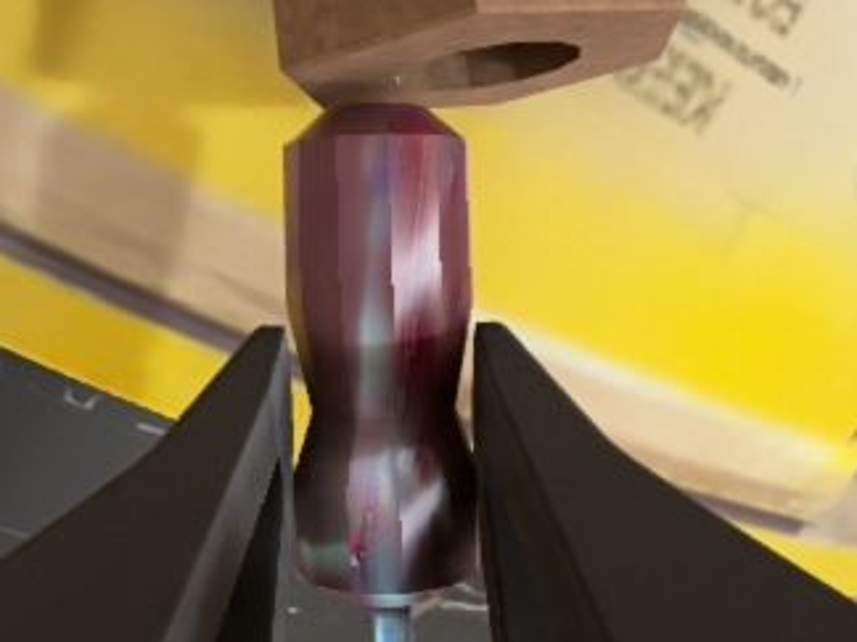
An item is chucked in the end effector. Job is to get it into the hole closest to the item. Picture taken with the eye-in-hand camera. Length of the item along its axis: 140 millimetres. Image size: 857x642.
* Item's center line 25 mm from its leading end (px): (381, 330)
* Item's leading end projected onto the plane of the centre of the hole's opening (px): (372, 86)
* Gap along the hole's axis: 3 mm
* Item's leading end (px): (375, 110)

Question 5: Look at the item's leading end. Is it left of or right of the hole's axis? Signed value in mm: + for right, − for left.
-13

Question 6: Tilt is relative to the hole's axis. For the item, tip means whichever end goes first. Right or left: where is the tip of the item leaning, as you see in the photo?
right

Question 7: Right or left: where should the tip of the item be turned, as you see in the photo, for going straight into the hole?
left

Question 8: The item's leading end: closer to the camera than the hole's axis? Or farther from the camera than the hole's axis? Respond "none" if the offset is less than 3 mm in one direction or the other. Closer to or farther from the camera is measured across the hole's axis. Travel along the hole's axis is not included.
none
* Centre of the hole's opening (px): (489, 67)

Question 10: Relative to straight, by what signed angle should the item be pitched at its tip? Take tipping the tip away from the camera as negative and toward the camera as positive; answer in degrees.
-2°

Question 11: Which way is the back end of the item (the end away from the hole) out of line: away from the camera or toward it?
Away from the camera
